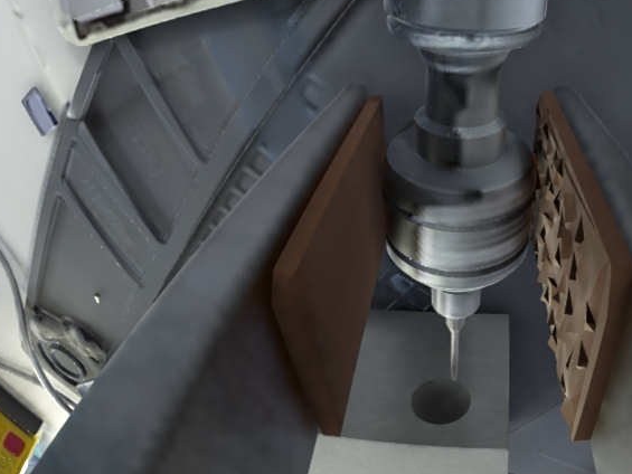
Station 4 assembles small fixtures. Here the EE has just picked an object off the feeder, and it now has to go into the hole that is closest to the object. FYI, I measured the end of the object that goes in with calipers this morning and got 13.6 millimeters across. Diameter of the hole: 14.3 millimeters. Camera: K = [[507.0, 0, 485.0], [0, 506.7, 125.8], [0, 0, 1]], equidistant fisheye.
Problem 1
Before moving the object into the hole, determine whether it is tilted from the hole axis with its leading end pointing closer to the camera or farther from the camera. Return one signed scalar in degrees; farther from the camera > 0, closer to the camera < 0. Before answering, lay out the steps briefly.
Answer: If it were straight, the object would be seen about 39° from end-on
It's seen about 35° from end-on
Its tail end leans 39 - 35 = 4° closer to the camera, so its leading end points farther from the camera
Answer: +4
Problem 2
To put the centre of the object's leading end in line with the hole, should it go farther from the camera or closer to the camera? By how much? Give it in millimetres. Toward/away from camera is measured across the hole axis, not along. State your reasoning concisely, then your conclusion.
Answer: Leading end at (453, 380), hole at (440, 400)
Gap along the axis ≈ 6.3 mm
Pushed straight in, it lands at (455, 395)
Its miss has a component of 3.8 px farther from the camera
Scale that way ≈ 3.21 px/mm
Offset = 3.8 / 3.21 = 1.2 mm
Answer: 1.2 mm closer
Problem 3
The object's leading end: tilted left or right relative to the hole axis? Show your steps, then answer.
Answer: Leading end at (453, 380)
50 mm back along its center line: (458, 209)
If it were straight, that would be at (440, 197)
The difference has a component of 17.1 px right
At about 5.81 px/mm, that's 17.1 / 5.81 = 2.9 mm
Its tail end leans asin(2.9 / 50) = 3° that way, so its leading end points left
Answer: left
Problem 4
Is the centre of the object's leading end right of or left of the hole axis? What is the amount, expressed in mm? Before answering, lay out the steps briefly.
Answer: Leading end at (453, 380), hole at (440, 400)
Gap along the axis ≈ 6.3 mm
Pushed straight in, it lands at (455, 395)
Its miss has a component of 15.0 px right
Scale that way ≈ 4.19 px/mm
Offset = 15.0 / 4.19 = 3.6 mm
Answer: 3.6 mm right
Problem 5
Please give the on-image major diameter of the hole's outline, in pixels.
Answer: 60
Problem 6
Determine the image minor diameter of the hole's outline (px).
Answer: 46
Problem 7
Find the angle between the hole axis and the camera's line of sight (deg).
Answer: 37
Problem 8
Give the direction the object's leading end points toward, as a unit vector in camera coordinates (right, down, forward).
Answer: [-0.06, 0.89, 0.45]
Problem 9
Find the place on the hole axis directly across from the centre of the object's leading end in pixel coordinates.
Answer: (438, 385)
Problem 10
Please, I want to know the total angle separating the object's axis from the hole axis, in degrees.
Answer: 5
